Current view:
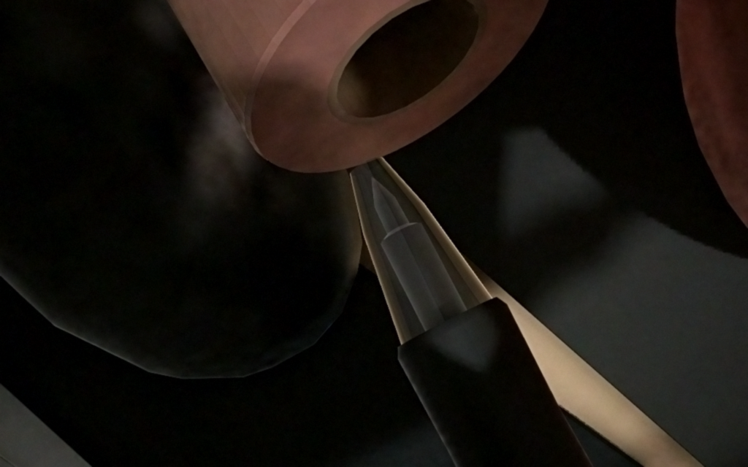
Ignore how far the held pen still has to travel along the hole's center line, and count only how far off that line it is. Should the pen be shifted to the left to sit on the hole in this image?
No
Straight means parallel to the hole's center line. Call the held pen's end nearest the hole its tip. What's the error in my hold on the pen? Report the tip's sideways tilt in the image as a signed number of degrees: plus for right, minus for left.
6°
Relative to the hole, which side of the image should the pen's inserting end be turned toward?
Left
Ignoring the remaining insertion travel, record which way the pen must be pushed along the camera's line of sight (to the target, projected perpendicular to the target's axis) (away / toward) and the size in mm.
Toward, 3 mm
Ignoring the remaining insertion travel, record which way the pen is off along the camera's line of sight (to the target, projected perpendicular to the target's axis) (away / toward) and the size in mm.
Away, 3 mm
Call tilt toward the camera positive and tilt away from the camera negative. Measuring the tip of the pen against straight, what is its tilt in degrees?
+8°
